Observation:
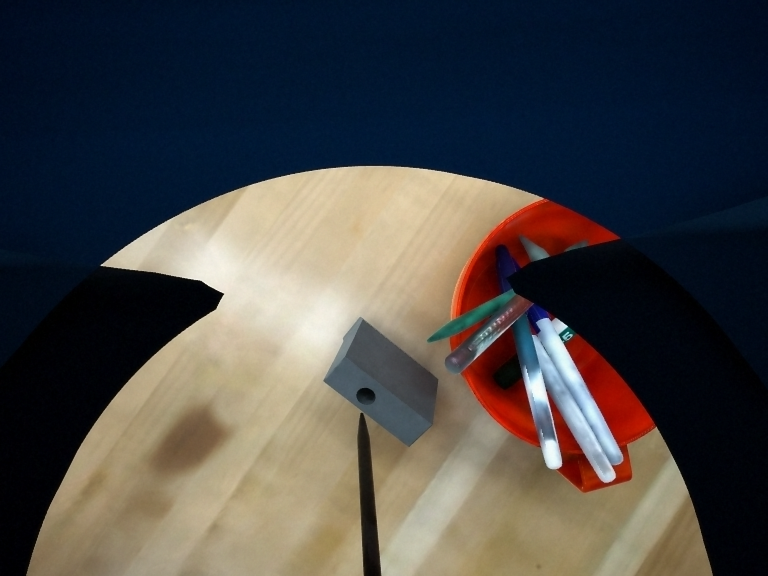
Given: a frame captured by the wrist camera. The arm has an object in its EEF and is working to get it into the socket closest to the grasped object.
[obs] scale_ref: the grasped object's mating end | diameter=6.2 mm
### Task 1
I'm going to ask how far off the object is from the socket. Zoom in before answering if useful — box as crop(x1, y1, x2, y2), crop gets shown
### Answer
crop(320, 350, 420, 450)
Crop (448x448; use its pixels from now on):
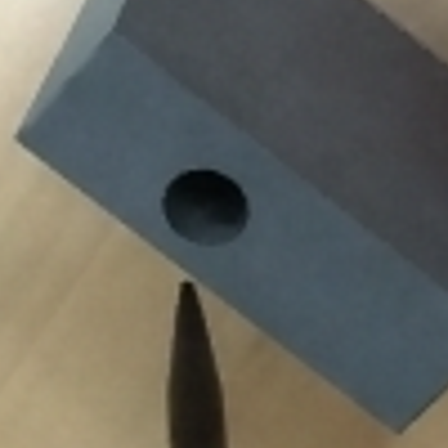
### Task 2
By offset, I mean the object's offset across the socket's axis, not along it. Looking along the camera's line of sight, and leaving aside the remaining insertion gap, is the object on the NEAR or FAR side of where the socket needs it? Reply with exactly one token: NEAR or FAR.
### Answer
FAR
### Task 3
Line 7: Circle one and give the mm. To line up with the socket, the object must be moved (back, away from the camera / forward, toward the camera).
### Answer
Forward, toward the camera, 2.7 mm
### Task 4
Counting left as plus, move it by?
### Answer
0.9 mm
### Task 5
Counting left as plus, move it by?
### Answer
0.9 mm
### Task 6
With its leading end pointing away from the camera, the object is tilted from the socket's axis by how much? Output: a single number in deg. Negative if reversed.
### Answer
4
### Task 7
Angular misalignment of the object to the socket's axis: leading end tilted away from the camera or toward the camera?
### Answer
away
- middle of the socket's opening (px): (205, 207)
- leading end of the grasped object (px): (187, 286)
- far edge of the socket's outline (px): (193, 243)
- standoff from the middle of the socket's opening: 12.2 mm
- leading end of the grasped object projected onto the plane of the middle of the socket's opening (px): (207, 228)
